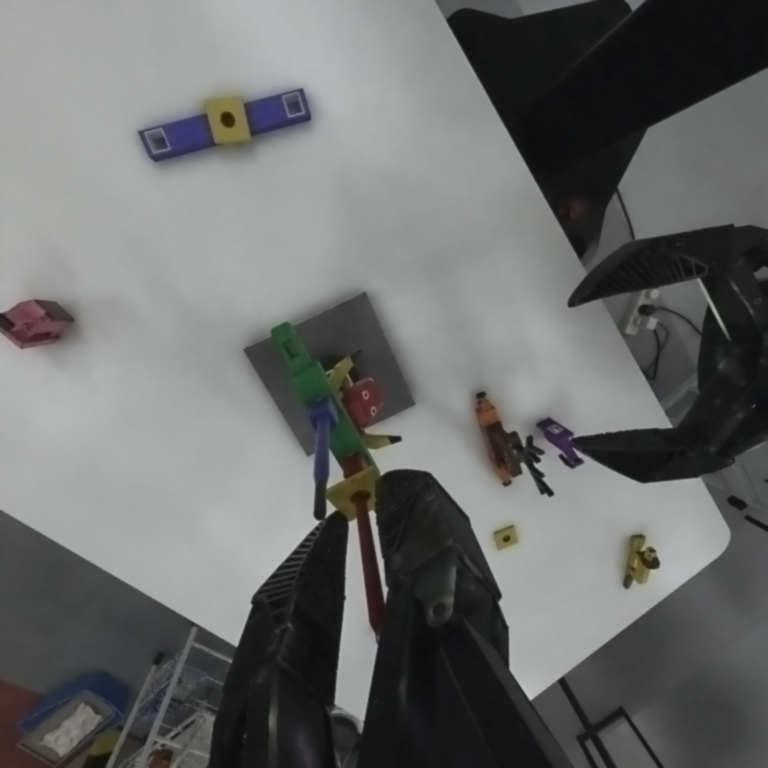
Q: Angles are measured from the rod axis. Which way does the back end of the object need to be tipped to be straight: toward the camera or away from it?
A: The back end needs to be tipped toward the camera.
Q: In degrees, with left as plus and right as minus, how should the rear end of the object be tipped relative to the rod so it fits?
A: +5°
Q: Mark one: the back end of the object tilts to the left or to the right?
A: right
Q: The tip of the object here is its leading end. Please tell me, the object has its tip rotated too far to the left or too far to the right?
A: Too far to the left.
